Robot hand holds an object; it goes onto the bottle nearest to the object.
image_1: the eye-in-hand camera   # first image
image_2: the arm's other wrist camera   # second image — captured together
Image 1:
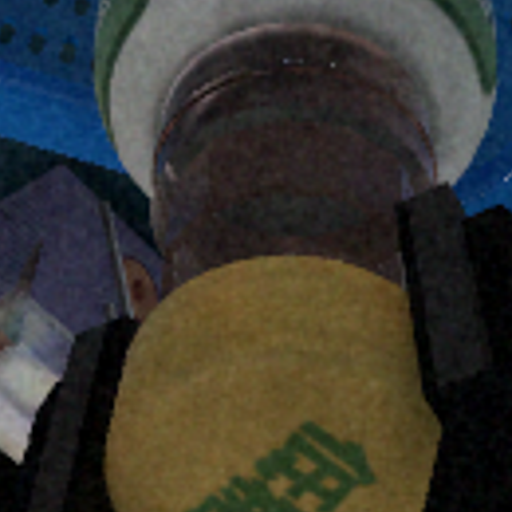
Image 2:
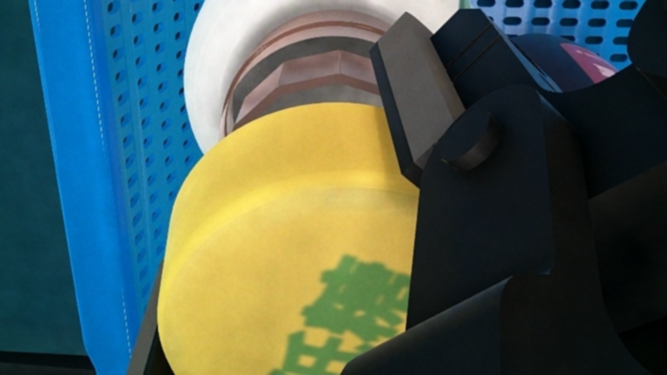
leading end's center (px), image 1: [292, 398]
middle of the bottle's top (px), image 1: [292, 287]
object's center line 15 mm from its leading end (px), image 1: [286, 482]
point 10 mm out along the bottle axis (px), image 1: [292, 344]
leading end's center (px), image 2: [329, 241]
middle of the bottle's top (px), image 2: [334, 185]
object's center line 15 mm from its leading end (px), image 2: [339, 323]
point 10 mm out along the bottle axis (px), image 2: [333, 215]
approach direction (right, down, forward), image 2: [0.01, -0.42, 0.91]
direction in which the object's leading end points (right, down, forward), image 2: [-0.08, -0.56, 0.83]
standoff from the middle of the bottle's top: 18.4 mm
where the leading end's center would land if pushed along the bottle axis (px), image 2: [331, 182]
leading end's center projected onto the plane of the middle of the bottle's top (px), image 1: [294, 291]
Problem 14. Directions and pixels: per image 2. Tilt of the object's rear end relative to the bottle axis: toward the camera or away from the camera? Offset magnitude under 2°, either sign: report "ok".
away
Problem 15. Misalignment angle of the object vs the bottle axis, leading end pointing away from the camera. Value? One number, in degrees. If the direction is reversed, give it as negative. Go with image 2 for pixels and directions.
-9
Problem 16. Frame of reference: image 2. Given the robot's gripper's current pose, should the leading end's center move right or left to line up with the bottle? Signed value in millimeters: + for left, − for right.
-0.4
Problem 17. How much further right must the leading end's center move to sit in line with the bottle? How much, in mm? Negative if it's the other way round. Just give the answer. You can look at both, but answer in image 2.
0.4
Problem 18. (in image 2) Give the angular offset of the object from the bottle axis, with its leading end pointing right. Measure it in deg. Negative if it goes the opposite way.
-6
